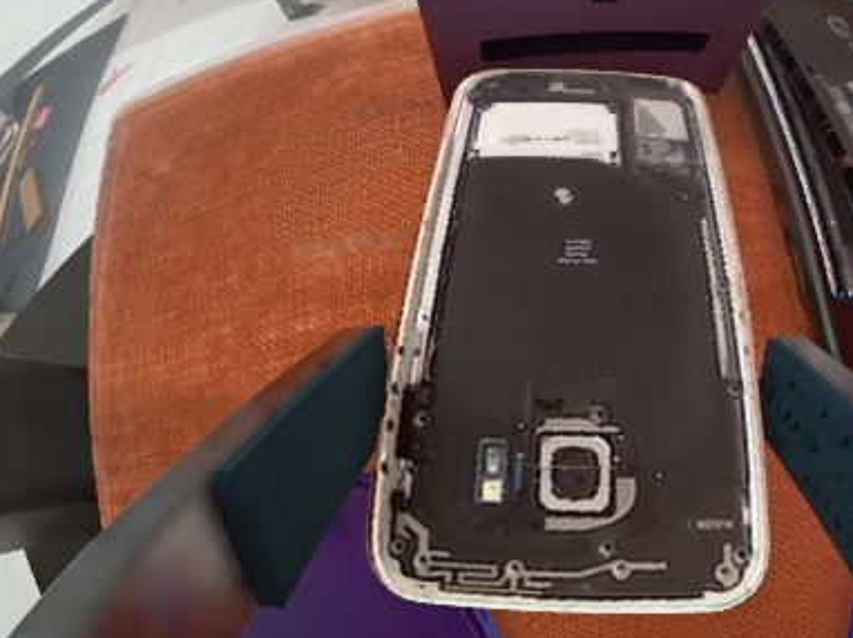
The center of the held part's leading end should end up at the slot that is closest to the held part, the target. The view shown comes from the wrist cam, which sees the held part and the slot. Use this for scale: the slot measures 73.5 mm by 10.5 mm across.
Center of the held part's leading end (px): [581, 80]
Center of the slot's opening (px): [597, 42]
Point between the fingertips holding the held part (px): [574, 374]
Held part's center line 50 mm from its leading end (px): [579, 193]
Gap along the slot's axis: 16.0 mm
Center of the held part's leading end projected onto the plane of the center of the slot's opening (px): [573, 44]

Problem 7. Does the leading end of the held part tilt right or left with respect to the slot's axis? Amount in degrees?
Right, 6 degrees

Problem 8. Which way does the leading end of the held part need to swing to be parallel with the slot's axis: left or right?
Left

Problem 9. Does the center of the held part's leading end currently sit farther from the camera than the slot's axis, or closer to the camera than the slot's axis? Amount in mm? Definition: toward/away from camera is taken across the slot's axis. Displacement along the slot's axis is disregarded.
Closer, 1.5 mm

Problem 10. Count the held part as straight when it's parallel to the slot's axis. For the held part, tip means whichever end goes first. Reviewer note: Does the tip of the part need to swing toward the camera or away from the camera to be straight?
The tip needs to swing 20° toward the camera.
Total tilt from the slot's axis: 21 degrees
